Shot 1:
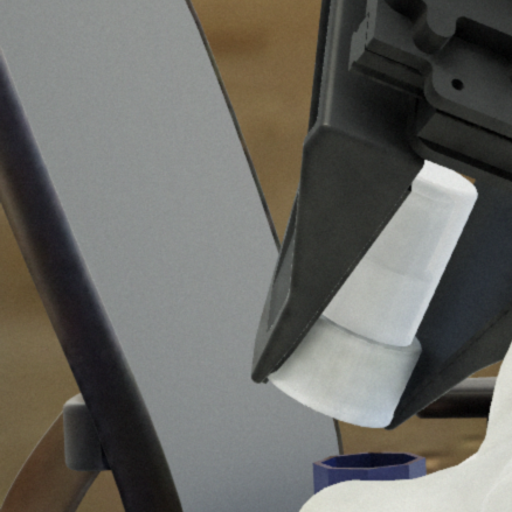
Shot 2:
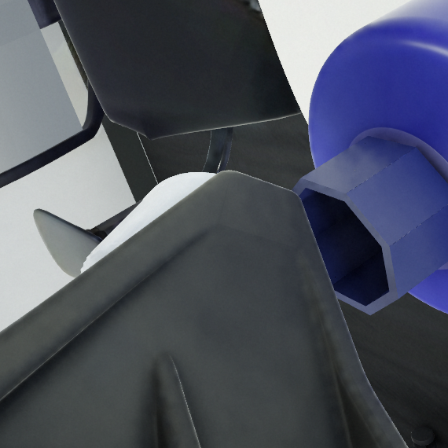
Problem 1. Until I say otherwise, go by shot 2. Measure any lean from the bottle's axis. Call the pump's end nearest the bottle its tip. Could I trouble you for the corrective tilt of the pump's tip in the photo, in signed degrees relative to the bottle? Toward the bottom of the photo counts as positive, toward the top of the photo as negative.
+15°
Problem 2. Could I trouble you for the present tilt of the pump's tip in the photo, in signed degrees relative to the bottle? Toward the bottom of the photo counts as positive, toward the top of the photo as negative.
-15°
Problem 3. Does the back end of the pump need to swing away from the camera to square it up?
Yes
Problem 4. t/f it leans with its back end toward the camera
true
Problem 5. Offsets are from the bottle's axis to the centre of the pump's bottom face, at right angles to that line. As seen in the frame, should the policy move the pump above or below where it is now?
Below
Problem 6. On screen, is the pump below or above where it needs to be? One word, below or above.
above
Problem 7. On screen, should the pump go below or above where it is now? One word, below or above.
below
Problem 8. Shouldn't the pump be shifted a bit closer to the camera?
Yes
